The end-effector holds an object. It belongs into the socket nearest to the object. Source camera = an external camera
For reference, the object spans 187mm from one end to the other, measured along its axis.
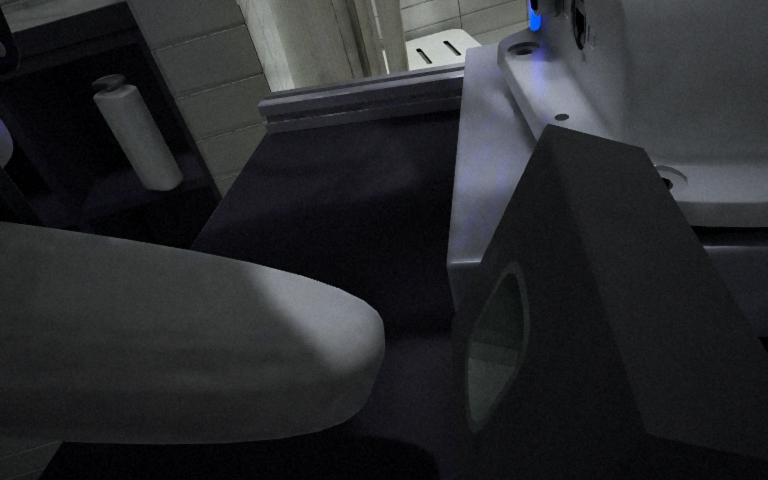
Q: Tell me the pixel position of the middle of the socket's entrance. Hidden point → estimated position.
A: (492, 347)
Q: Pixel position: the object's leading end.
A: (377, 364)
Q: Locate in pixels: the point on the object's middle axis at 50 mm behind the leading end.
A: (174, 343)
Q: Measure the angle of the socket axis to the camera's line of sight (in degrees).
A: 72 degrees
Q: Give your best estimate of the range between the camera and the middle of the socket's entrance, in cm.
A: 14.3 cm
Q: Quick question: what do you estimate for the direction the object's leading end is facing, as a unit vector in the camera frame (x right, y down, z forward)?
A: [0.98, 0.14, 0.17]
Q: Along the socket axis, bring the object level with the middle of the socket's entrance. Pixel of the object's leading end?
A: (482, 386)
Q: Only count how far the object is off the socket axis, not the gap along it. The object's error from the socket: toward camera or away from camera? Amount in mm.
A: Away from camera, 3 mm.
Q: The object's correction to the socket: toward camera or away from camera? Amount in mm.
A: Toward camera, 3 mm.
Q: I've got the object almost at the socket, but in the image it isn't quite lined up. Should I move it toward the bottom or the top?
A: top
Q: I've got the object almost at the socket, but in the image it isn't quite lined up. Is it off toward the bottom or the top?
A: bottom
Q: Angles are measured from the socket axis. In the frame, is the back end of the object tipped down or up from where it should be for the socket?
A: down
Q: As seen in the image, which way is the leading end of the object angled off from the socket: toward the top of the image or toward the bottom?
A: top
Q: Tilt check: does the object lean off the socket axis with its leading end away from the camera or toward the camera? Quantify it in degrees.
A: Away, 4 degrees
